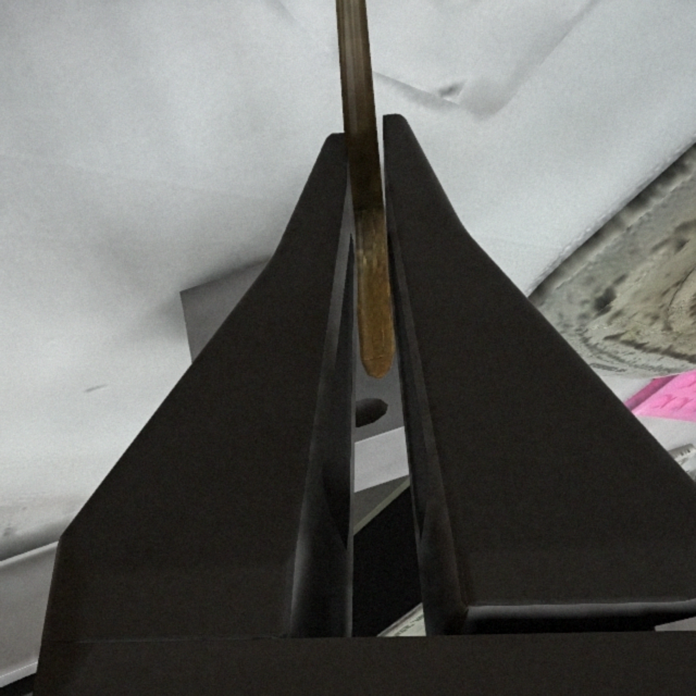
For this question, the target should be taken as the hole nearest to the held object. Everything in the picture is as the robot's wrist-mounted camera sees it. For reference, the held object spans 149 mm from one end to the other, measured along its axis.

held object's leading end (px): (379,375)
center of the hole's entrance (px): (363,412)
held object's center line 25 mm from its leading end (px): (374,315)
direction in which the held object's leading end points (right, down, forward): [0.08, 0.53, 0.84]
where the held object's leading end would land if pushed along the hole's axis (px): (386,402)

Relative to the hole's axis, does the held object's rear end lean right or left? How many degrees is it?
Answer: 5° right

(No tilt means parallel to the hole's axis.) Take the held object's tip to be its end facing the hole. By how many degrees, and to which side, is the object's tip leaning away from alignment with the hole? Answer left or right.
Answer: 5 degrees, left

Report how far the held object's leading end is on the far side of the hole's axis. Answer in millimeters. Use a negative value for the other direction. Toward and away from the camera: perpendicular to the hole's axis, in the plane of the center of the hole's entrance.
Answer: 0.6

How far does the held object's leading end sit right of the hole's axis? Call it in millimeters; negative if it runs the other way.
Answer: 6.5
